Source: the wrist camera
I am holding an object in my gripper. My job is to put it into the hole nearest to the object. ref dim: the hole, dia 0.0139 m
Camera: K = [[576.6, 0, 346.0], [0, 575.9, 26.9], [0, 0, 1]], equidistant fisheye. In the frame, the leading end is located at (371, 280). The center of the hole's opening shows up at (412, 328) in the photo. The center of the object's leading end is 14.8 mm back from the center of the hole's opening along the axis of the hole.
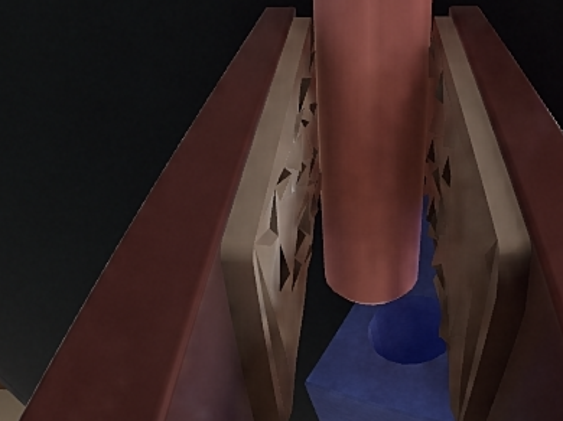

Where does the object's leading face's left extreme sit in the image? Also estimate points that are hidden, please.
(325, 282)

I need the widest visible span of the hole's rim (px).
90

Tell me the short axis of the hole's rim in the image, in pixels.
68

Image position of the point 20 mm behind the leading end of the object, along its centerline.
(372, 154)

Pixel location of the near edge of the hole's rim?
(419, 363)

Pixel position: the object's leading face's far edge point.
(367, 253)

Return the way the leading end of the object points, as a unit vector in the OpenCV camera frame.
[0.01, 0.96, 0.26]

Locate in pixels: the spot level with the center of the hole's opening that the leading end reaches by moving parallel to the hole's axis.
(383, 343)

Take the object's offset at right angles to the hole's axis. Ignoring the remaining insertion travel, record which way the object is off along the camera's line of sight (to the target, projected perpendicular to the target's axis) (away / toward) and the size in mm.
Toward, 2 mm

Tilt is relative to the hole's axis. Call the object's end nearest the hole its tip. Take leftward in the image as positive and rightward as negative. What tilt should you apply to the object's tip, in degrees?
-8°

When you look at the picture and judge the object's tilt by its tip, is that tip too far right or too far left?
The tip is too far left.

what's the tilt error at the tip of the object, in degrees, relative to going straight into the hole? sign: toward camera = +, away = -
+6°

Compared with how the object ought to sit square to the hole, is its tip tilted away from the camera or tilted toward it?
Toward it

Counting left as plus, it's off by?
5 mm

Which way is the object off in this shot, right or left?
It's off to the left.

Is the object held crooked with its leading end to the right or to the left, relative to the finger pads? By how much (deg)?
0°
